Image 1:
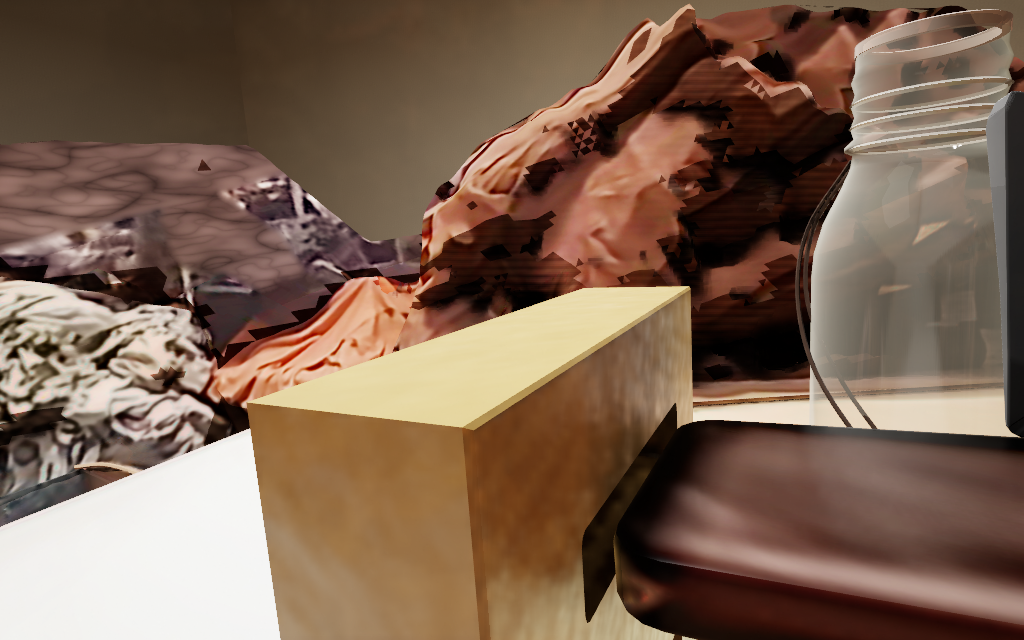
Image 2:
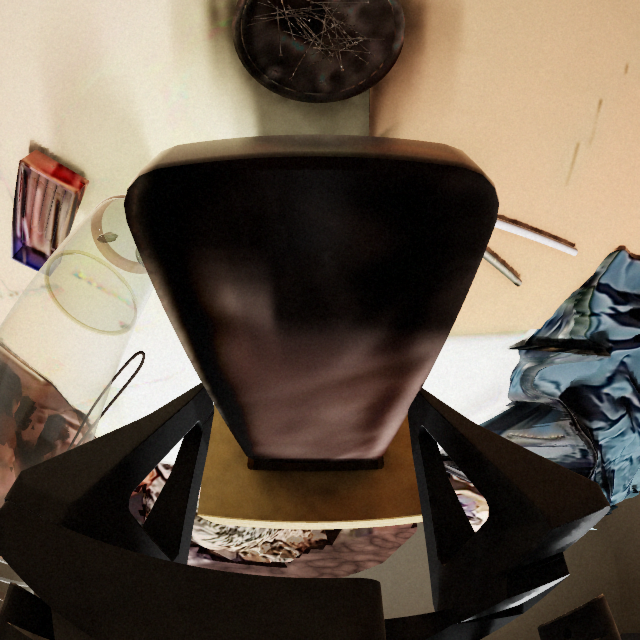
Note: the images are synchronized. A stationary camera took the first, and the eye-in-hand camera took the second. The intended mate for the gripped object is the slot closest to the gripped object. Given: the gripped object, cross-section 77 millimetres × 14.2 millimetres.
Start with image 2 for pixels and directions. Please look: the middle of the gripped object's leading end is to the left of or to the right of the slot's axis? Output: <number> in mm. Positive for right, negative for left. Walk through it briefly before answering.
Leading end at (314, 453), slot at (315, 457)
Gap along the axis ≈ 1.9 mm
Pushed straight in, it lands at (314, 454)
Its miss has a component of 1.0 px left
Scale that way ≈ 1.69 px/mm
Offset = 1.0 / 1.69 = 0.6 mm
Final answer: -0.6
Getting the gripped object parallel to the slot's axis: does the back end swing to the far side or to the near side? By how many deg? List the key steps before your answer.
Leading end at (314, 453)
50 mm back along its center line: (313, 420)
If it were straight, that would be at (314, 417)
The difference has a component of 3.1 px to the near side
At about 1.96 px/mm, that's 3.1 / 1.96 = 1.6 mm
Its back end leans asin(1.6 / 50) = 2° that way, so its leading end points to the far side
Final answer: far side, 2°
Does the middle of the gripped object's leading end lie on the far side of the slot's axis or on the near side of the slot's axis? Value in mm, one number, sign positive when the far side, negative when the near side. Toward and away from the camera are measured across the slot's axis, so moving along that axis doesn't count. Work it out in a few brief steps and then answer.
Image 2: leading end at (314, 453), slot at (315, 457)
Image 1: leading end at (651, 494), slot at (642, 486)
Let g be the gap along the axis, d the offset away from image 2's camera, and s the offset to the right in image 2
s ≈ -0.6 mm
In image 2 it looks 2.5 mm out along the axis: 0.32 g + 0.95 d = 2.5
In image 1 it looks 2.2 mm out along the axis: 0.97 g + 0.11 d - 0.21 s = 2.2
Solving: g = 1.9 mm, d = 2.0 mm
Final answer: 2.0
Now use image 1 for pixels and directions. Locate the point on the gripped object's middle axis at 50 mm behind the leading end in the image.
(906, 524)
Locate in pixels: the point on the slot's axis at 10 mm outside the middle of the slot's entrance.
(686, 492)
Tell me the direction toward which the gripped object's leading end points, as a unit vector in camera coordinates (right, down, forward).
[-0.89, 0.02, 0.46]
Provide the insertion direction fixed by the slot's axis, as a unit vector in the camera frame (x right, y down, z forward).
[-0.89, -0.01, 0.46]
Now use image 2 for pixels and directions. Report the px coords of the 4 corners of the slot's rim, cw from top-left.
(249, 442), (381, 441), (384, 468), (246, 469)
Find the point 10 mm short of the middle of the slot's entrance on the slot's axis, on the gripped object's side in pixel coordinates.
(315, 451)
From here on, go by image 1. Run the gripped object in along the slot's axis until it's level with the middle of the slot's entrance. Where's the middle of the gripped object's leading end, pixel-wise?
(643, 492)
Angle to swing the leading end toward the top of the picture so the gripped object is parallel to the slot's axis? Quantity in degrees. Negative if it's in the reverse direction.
2
